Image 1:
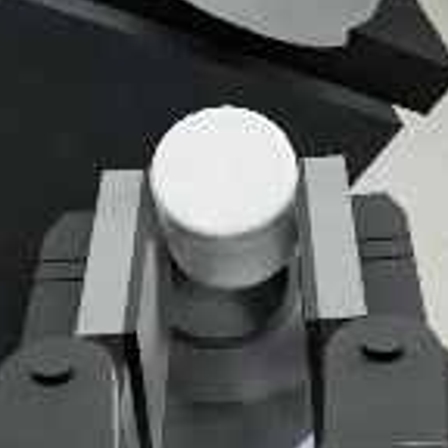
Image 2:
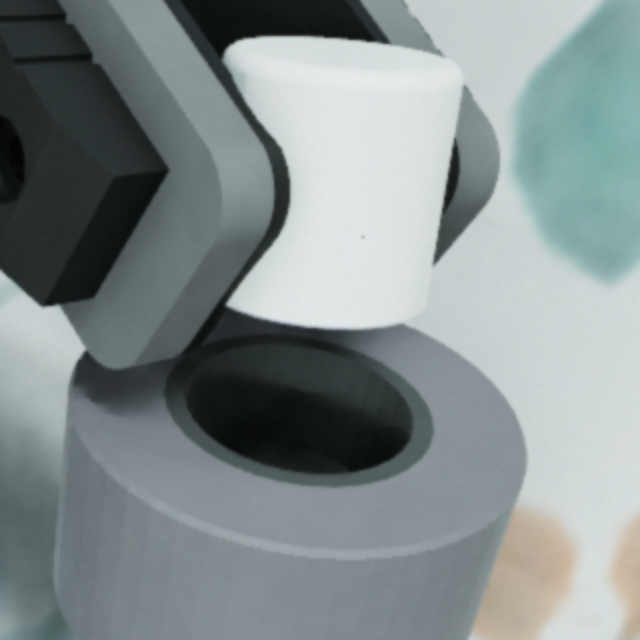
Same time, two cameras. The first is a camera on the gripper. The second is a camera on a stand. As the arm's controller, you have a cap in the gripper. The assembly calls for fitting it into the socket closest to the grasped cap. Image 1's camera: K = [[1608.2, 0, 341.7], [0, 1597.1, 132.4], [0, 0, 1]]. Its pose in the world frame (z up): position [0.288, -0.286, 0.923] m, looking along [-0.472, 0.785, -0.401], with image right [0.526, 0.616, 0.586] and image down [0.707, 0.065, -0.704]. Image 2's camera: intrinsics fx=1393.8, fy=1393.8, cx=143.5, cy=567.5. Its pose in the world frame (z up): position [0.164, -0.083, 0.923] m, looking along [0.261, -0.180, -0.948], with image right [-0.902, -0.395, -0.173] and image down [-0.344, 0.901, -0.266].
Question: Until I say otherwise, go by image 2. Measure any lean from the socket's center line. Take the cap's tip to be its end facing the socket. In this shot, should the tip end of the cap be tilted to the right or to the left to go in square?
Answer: It should be tilted to the left.
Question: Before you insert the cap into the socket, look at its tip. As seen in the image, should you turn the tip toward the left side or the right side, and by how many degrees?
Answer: The left side, 4 degrees
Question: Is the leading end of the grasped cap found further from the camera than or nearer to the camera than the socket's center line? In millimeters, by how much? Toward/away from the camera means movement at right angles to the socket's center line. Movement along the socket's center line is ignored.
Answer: Nearer, 1.6 mm
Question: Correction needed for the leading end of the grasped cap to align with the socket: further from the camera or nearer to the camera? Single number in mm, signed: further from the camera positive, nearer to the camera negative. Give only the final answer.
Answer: 1.6
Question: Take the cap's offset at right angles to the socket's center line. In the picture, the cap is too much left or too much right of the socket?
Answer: Too much left
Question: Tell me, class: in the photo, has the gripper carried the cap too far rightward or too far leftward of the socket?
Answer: It has carried it too far leftward.
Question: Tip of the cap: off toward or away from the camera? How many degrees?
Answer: Toward, 11°
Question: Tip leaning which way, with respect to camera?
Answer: Toward the camera.
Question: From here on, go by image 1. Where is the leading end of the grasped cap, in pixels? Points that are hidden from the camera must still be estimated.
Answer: [232, 226]
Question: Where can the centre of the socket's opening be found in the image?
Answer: [217, 275]
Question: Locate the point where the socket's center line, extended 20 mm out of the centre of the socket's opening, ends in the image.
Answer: [221, 193]
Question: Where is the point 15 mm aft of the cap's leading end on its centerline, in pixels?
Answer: [224, 180]
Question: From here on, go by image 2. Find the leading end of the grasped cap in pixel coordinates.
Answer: [312, 294]
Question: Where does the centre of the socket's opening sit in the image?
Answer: [299, 405]
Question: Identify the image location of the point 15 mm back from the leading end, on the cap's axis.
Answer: [338, 99]
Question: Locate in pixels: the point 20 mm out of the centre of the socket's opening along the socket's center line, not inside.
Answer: [344, 187]
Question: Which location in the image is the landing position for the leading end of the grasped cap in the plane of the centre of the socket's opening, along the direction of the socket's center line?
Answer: [288, 413]
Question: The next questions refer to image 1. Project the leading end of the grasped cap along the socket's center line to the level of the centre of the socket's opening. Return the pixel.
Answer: [229, 272]
